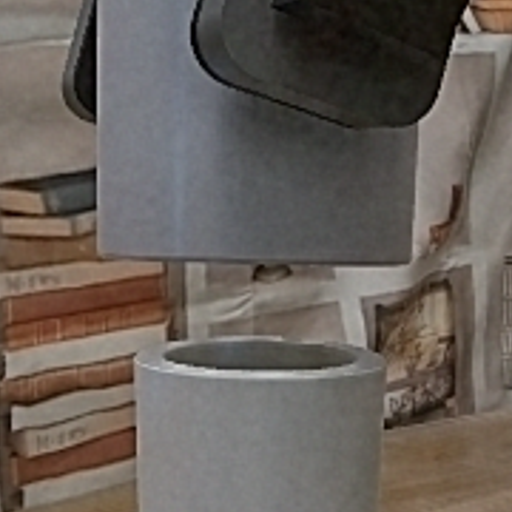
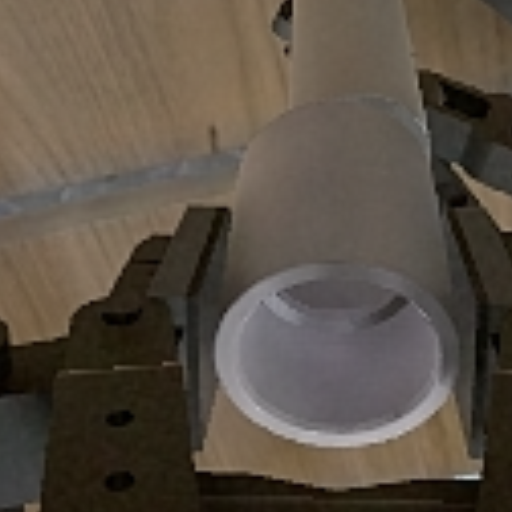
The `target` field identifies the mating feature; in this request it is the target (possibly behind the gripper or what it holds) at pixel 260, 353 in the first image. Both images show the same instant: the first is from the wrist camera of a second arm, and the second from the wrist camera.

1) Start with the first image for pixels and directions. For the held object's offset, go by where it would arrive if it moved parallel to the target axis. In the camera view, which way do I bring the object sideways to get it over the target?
To the right
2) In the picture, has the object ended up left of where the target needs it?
Yes
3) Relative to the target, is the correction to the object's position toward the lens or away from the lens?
Toward the lens
